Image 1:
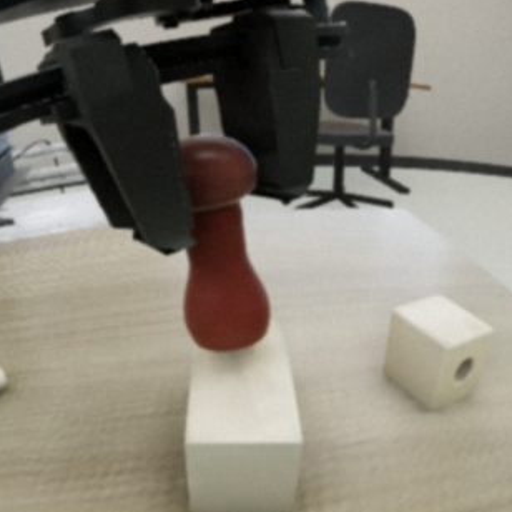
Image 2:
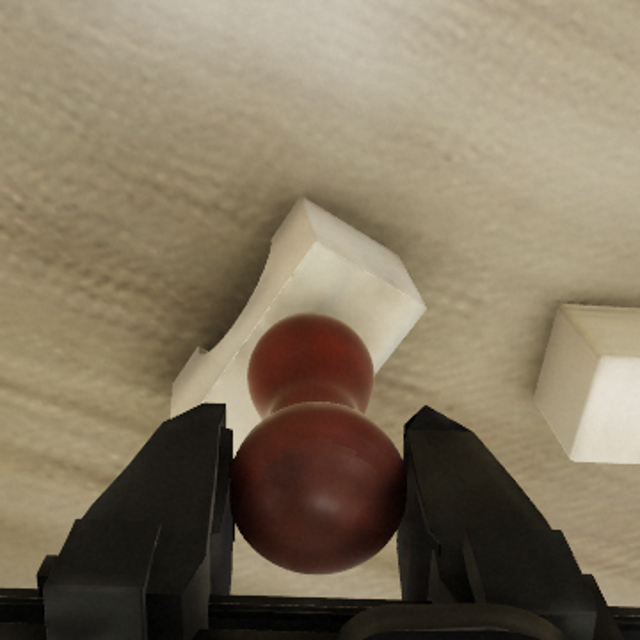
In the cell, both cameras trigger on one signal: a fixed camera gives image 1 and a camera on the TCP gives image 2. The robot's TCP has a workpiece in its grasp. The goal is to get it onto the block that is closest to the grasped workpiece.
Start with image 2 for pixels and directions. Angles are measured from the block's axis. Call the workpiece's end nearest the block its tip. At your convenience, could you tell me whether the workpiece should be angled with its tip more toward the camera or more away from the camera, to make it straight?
Toward

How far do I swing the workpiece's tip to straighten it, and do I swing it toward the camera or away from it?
6°, toward the camera

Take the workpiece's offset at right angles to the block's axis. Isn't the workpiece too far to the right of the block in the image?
Yes

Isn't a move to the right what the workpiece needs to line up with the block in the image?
No

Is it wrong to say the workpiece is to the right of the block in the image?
No

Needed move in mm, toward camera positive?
-8.7 mm

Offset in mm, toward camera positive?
8.7 mm

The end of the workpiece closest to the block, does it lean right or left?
It leans right.
